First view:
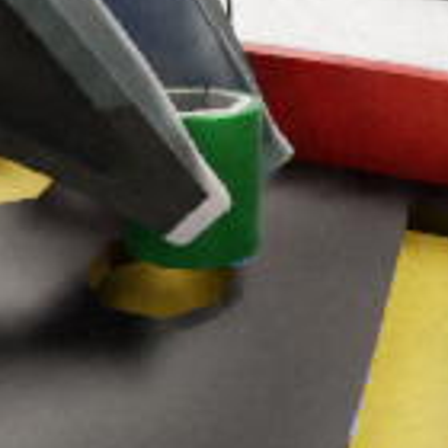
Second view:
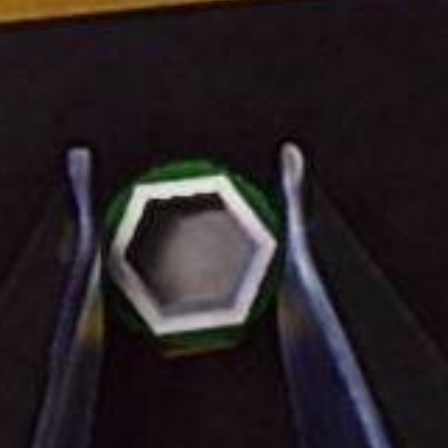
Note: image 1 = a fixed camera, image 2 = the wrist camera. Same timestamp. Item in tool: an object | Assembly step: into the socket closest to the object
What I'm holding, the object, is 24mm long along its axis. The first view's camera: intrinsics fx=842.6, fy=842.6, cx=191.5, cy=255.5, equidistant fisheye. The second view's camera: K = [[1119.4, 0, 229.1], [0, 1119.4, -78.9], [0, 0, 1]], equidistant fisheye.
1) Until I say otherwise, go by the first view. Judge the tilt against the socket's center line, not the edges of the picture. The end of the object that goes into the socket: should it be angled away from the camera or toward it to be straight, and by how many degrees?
Away from the camera, 11°

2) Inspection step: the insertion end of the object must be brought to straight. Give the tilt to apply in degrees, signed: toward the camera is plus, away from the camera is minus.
-11°

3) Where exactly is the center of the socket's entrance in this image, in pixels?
(160, 270)

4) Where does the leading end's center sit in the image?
(192, 243)

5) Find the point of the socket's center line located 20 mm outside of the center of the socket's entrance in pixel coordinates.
(157, 165)

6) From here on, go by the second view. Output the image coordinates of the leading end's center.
(182, 233)

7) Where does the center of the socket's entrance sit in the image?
(189, 268)

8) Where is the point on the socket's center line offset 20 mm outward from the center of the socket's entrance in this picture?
(223, 275)

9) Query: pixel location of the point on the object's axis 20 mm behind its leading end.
(188, 251)

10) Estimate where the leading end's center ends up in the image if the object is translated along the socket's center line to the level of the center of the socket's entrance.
(173, 233)

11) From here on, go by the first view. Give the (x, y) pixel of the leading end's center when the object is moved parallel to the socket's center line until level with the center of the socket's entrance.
(192, 272)

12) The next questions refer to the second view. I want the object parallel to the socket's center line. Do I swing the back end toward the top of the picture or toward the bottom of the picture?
up
